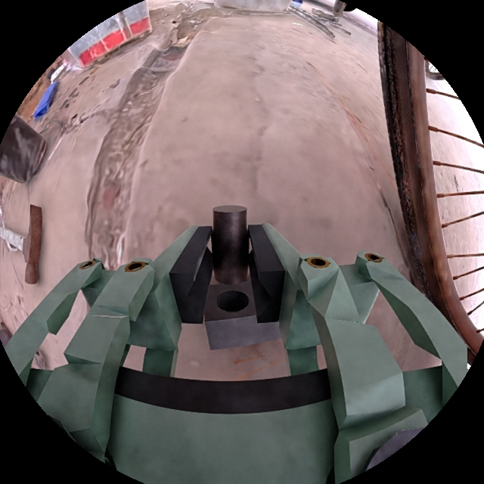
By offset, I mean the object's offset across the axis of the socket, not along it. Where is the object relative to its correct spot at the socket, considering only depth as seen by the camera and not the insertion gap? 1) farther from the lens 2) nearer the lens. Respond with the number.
2
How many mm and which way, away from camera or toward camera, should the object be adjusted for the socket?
9.7 mm away from the camera.
